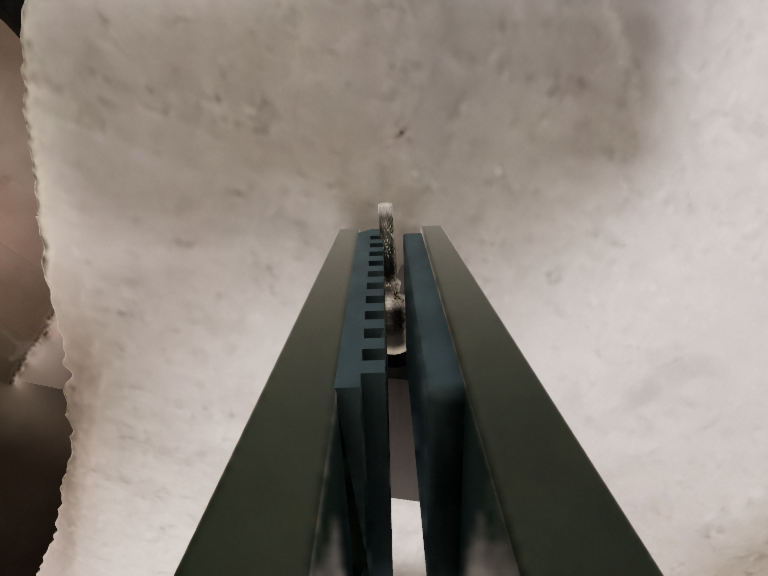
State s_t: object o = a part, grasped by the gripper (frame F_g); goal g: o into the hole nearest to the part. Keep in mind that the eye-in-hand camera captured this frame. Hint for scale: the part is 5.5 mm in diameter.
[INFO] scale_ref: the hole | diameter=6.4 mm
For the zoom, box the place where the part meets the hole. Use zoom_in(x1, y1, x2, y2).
zoom_in(190, 120, 500, 430)
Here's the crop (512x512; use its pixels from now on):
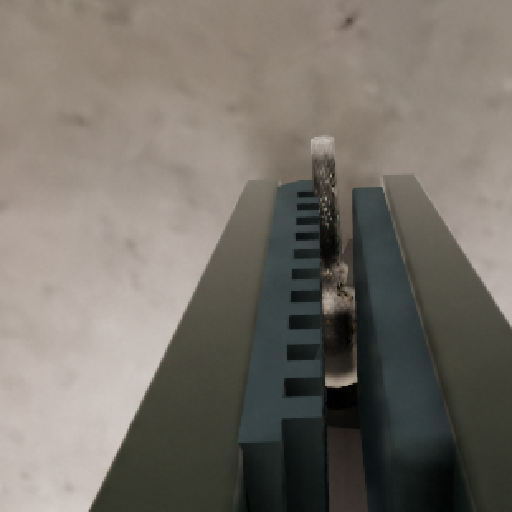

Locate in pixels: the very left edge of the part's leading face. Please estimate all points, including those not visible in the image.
(311, 379)

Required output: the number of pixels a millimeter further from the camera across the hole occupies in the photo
4.5

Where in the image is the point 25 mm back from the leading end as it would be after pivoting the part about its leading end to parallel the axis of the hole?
(336, 150)

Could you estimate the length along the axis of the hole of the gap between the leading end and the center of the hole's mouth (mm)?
3.6 mm

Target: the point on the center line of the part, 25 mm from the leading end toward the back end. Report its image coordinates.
(323, 157)

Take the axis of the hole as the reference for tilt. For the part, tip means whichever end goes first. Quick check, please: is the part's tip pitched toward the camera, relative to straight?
No

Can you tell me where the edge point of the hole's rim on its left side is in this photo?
(307, 394)

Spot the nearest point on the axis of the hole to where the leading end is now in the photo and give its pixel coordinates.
(336, 366)

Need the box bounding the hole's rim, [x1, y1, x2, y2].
[307, 380, 365, 409]

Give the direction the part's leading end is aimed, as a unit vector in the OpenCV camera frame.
[0.06, 0.89, 0.45]

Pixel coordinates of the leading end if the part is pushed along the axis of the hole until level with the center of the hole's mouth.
(337, 408)

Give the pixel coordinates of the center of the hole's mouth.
(336, 394)

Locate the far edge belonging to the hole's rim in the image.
(336, 380)

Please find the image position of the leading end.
(337, 378)

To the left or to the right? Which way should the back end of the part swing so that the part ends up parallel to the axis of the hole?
right

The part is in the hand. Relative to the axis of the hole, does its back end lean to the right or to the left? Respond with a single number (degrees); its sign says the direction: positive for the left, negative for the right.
3

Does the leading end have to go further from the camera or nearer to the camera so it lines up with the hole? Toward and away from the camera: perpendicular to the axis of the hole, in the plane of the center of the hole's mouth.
further
